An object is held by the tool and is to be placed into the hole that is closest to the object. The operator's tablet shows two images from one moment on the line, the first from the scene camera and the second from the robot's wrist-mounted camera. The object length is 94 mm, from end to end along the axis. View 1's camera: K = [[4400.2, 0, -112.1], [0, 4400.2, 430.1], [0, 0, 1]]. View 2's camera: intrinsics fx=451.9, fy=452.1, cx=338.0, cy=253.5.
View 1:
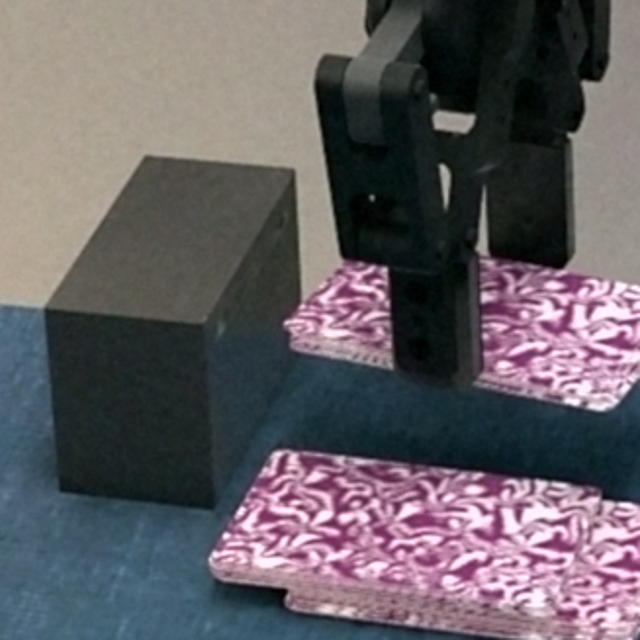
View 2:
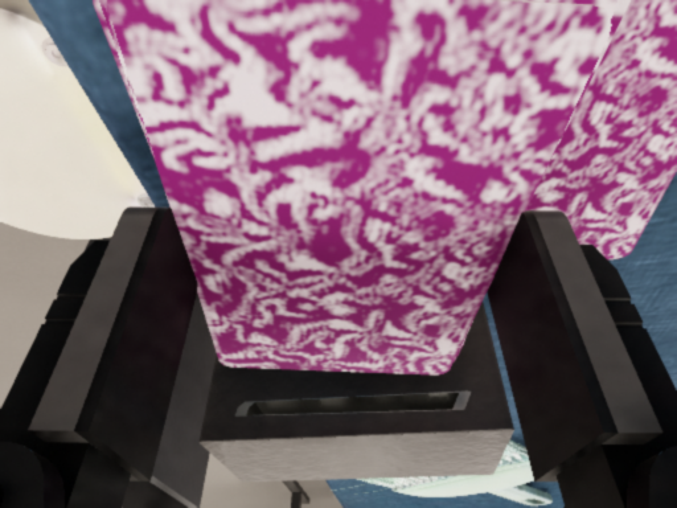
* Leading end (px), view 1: (322, 286)
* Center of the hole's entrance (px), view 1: (252, 272)
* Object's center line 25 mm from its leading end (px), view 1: (410, 303)
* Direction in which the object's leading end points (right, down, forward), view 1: [-0.88, -0.20, 0.44]
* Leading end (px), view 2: (341, 367)
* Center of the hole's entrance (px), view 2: (351, 405)
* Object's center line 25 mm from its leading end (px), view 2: (343, 311)
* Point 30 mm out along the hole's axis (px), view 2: (336, 355)
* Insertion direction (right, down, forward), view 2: [0.13, 0.64, 0.75]
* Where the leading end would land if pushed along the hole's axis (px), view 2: (349, 397)
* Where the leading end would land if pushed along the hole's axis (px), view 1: (253, 279)

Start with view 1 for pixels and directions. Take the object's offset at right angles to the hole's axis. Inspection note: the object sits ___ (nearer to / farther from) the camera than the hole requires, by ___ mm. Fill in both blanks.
Farther from, 1.7 mm

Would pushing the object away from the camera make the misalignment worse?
Yes

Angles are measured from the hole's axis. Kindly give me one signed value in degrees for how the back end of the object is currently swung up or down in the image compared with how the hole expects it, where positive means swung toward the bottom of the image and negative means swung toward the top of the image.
+5°

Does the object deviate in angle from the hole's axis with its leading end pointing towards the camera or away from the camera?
Away

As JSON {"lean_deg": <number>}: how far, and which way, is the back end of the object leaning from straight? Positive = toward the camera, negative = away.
{"lean_deg": 6}
